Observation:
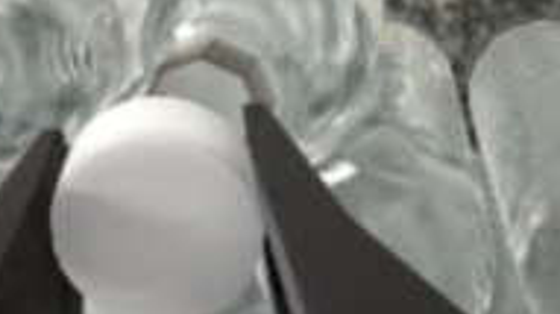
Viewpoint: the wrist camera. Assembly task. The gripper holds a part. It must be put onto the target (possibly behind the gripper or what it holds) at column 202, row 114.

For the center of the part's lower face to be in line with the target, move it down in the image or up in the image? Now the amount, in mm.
1.6 mm up
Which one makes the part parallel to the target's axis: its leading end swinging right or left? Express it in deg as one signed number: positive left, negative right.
-13
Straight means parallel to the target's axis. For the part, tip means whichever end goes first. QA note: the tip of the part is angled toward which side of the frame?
Left
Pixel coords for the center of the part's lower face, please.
(160, 186)
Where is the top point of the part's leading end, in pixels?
(162, 95)
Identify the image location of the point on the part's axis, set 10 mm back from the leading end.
(156, 220)
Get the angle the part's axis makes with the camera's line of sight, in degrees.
27
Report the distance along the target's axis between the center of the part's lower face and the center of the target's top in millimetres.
27.7 mm
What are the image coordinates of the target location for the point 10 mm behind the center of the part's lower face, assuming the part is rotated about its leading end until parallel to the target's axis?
(139, 216)
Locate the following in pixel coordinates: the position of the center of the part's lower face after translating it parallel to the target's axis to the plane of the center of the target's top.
(203, 123)
